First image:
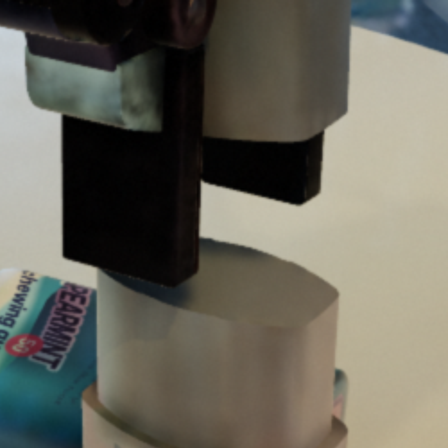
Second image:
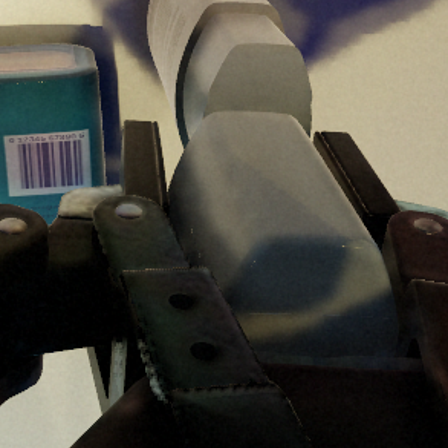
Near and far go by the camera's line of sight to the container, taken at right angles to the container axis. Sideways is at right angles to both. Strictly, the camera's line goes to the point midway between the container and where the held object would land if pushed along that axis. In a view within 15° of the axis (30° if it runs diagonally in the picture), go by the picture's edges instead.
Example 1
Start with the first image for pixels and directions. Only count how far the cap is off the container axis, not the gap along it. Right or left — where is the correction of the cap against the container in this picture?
Right

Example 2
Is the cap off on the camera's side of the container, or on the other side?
the other side

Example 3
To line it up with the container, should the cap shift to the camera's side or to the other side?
the camera's side

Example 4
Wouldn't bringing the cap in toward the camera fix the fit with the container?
Yes
